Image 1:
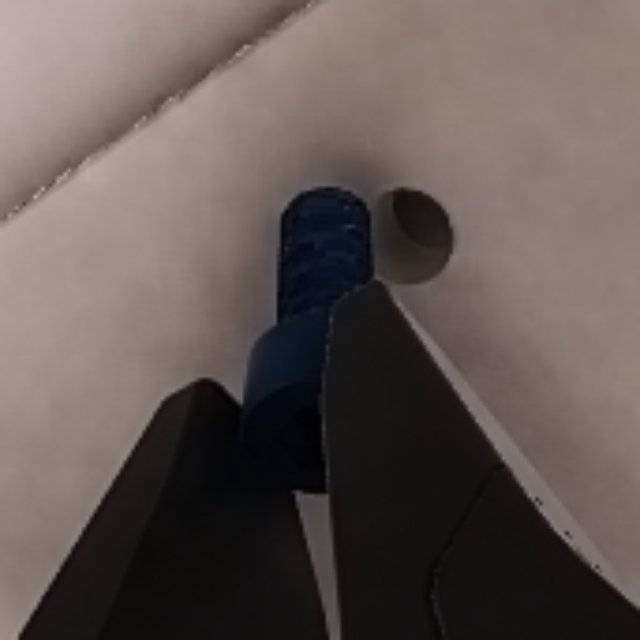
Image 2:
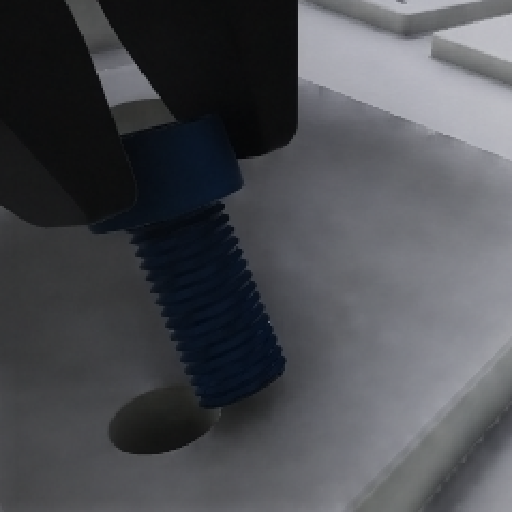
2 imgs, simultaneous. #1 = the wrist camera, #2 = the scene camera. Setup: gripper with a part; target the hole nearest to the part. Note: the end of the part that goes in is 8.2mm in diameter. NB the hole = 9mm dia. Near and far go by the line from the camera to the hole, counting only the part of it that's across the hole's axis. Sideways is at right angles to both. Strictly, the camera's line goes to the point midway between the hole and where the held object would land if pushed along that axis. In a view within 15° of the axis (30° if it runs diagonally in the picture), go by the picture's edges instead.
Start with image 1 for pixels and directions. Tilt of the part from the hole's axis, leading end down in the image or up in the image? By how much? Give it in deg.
Up, 23°

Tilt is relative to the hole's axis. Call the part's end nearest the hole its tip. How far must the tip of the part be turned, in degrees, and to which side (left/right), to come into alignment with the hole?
15 degrees, right

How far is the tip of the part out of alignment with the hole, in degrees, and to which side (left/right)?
15 degrees, left

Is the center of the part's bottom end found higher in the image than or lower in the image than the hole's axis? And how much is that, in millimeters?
Higher, 1.8 mm

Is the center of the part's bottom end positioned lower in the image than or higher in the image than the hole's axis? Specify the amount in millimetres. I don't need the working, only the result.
Higher, 1.8 mm
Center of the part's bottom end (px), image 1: [325, 221]
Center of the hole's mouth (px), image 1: [404, 237]
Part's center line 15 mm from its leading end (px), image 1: [326, 329]
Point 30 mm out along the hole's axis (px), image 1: [308, 331]
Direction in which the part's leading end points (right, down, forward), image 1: [0.00, -0.52, 0.86]
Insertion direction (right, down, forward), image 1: [0.29, -0.13, 0.95]
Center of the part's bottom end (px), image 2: [245, 384]
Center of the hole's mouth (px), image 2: [166, 416]
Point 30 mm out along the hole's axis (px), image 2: [154, 157]
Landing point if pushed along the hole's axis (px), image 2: [245, 409]
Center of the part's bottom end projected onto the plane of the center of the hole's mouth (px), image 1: [336, 213]
